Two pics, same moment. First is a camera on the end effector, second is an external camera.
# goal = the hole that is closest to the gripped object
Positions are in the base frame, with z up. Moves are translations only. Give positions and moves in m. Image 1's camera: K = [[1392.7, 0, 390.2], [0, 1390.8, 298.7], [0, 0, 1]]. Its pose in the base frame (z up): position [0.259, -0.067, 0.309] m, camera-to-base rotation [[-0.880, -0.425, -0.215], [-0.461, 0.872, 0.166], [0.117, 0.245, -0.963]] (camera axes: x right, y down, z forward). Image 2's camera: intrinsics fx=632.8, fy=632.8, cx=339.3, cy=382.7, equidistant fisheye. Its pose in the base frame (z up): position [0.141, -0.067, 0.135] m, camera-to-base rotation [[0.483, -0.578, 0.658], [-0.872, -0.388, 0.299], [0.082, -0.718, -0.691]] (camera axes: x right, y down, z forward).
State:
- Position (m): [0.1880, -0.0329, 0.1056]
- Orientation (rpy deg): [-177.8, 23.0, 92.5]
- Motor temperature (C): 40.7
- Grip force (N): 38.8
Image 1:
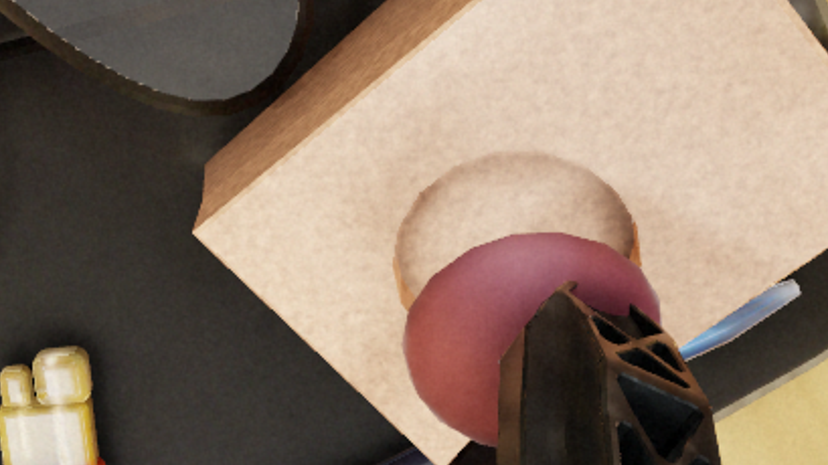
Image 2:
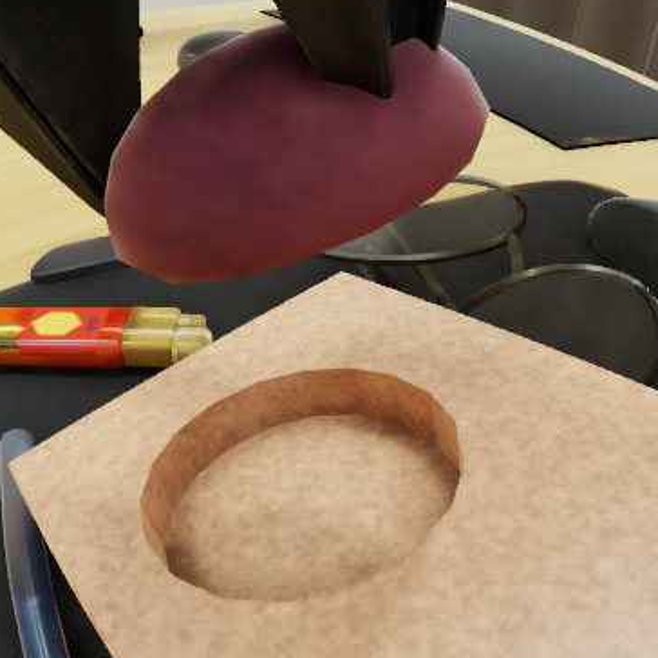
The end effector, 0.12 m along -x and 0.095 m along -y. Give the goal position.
[0.0680, -0.1279, 0.1056]
